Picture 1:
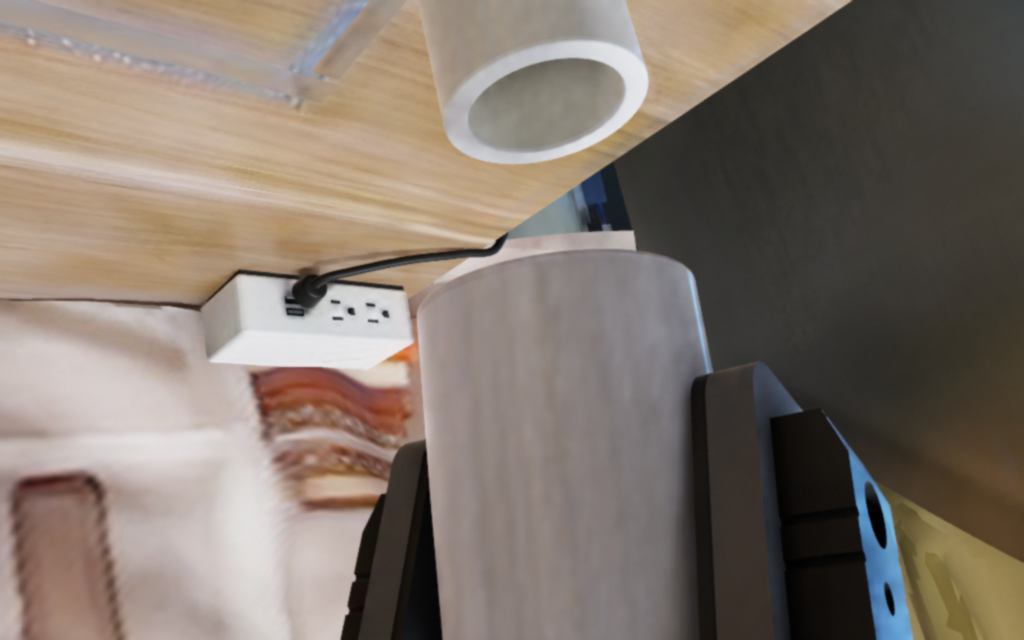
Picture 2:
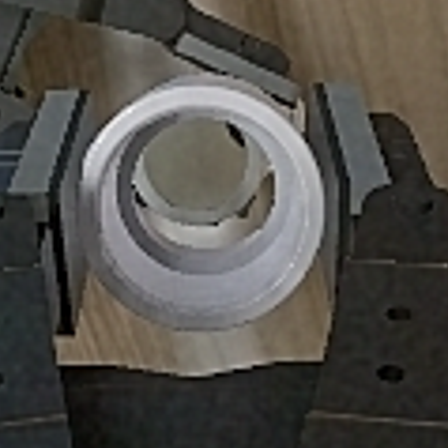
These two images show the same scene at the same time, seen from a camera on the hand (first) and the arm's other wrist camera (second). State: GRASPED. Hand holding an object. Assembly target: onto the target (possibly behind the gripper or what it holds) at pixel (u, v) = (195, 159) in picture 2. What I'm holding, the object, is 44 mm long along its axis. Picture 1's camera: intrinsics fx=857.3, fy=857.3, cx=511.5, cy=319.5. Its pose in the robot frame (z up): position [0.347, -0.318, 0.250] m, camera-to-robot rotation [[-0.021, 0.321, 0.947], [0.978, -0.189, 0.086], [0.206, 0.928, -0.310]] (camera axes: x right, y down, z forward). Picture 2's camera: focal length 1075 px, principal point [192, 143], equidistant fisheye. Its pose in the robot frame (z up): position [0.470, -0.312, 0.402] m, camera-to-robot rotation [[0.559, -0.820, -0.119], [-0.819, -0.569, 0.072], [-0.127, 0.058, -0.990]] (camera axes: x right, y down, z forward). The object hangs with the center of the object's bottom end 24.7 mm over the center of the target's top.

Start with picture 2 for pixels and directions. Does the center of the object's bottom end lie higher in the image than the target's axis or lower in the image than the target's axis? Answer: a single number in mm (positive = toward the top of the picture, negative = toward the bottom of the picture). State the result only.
-0.2
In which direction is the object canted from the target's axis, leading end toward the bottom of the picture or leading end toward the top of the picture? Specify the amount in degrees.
2° up
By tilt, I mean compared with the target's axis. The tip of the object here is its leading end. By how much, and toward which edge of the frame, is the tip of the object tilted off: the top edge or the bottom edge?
2° toward the top edge
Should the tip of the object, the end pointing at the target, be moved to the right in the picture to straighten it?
Yes
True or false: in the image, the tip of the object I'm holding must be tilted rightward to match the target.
True
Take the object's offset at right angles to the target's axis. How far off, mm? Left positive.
-5.1 mm
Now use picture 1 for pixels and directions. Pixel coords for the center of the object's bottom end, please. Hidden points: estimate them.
[555, 301]
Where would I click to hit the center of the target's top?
[546, 111]
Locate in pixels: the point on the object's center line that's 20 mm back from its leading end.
[576, 465]
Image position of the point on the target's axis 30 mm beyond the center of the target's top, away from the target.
[602, 328]
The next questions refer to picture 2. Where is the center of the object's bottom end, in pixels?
[207, 170]
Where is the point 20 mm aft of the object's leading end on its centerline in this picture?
[204, 186]
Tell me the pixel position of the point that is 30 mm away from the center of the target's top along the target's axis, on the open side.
[173, 171]
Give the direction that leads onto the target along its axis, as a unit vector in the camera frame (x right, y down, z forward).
[0.13, -0.06, 0.99]
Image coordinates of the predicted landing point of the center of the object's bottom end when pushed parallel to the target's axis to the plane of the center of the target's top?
[221, 160]
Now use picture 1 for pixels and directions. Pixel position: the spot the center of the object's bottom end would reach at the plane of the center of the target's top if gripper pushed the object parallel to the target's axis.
[513, 128]
